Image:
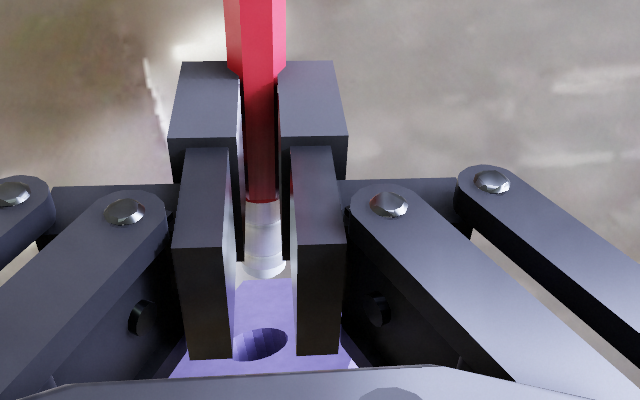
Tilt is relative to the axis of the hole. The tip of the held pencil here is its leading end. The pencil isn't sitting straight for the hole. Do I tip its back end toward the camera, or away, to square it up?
Away

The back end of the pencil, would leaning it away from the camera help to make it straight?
Yes

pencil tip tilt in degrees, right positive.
-6

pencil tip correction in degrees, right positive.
6

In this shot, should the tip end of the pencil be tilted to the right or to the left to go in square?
It should be tilted to the right.

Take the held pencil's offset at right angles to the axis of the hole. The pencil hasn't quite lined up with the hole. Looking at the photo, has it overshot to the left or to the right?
It has overshot to the right.
